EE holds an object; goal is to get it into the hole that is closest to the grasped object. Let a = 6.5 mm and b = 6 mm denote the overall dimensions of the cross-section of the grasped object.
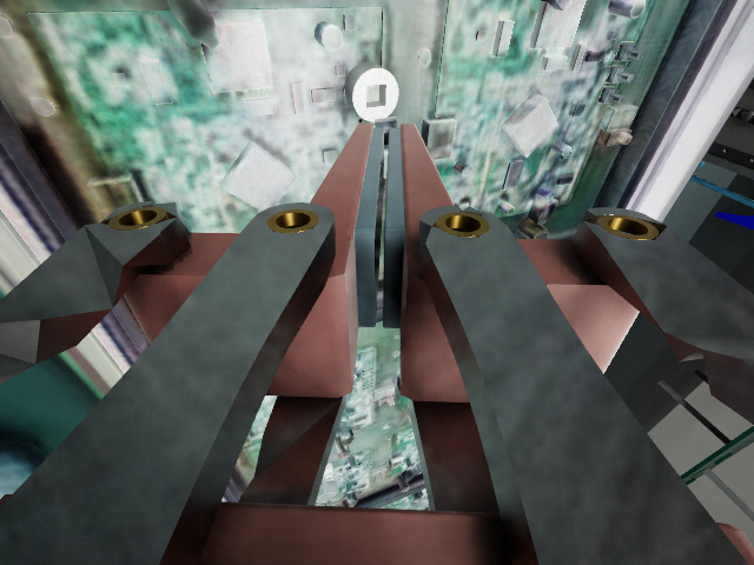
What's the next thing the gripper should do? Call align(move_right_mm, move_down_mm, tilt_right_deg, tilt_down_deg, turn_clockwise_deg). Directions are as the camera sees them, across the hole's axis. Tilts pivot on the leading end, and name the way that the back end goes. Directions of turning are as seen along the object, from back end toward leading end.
align(6.2, -1.7, 24, 2, 8)
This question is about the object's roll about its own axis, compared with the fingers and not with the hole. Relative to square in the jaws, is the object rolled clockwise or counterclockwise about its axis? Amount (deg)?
8 degrees counterclockwise
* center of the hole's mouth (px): (376, 96)
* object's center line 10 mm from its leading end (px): (386, 138)
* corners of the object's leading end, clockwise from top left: (374, 118), (397, 115), (399, 134), (377, 137)
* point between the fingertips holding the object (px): (386, 164)
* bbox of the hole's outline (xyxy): [365, 84, 386, 108]
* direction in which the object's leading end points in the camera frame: [0.04, -0.64, 0.77]
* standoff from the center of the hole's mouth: 24.8 mm
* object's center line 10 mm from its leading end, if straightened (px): (401, 138)
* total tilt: 24 degrees
